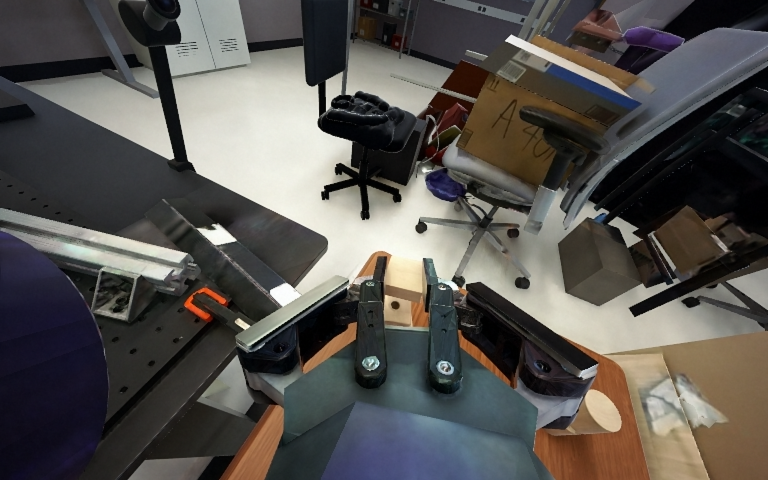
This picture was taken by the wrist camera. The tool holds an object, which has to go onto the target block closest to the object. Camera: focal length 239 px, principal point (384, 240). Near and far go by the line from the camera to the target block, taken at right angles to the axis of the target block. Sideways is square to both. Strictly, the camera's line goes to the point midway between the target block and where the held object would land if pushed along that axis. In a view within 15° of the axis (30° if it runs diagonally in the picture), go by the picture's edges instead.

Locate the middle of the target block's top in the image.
(395, 305)
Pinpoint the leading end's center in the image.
(404, 283)
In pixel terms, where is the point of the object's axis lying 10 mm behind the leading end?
(405, 276)
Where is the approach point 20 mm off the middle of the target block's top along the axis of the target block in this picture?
(400, 294)
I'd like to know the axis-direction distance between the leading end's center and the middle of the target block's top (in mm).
35
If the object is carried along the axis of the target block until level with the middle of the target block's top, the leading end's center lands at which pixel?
(395, 303)
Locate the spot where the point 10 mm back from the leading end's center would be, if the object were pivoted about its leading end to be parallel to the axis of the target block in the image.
(407, 276)
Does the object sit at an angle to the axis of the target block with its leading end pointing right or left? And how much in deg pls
11° right
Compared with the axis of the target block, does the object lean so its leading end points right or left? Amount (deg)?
11° right
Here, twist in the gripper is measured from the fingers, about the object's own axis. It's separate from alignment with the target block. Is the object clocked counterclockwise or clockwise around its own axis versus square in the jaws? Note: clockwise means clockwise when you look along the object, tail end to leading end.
clockwise
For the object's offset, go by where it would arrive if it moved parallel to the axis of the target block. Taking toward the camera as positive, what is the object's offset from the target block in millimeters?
-2 mm
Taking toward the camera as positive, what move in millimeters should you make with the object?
2 mm
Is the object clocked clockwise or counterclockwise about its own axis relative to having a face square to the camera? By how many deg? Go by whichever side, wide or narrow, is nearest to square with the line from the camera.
9° clockwise
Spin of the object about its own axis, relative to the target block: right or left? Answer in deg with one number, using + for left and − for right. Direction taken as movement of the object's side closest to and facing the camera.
+12
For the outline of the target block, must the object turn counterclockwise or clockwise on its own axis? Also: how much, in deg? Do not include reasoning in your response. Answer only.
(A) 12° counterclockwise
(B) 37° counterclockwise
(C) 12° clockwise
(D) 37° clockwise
A
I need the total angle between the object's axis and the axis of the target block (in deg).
11
